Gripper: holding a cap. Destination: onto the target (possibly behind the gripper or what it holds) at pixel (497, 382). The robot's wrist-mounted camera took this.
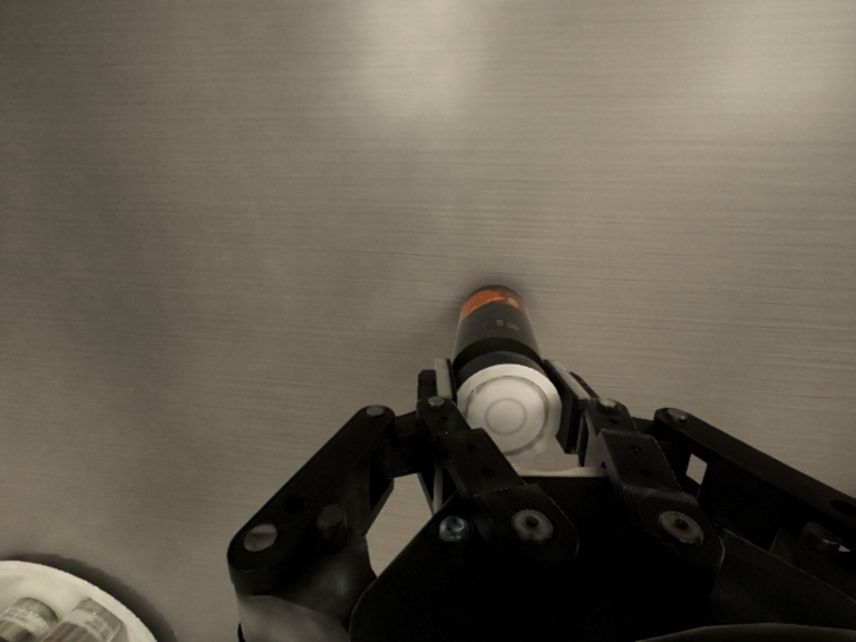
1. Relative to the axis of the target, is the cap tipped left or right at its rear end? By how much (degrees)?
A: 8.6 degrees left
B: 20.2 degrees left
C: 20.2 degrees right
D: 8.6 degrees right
D
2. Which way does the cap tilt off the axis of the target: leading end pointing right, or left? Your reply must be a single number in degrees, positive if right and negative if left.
-8.6
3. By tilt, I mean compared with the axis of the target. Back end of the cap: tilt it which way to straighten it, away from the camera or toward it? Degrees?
Away from the camera, 2.6°
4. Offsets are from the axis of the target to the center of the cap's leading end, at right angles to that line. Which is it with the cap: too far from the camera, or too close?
Too far from the camera, 2 mm.
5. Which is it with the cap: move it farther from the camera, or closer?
Move it closer to the camera, 2 mm.
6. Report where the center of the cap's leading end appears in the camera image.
(499, 400)
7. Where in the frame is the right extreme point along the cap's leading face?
(551, 395)
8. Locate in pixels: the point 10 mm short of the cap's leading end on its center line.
(504, 413)
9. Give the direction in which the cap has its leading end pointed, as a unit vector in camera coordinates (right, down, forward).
[-0.01, -0.28, 0.96]
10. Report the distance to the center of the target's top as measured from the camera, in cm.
16.6 cm
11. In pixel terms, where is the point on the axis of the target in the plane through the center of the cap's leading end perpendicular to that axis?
(497, 395)
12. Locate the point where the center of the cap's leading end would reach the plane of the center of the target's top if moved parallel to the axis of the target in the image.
(498, 387)
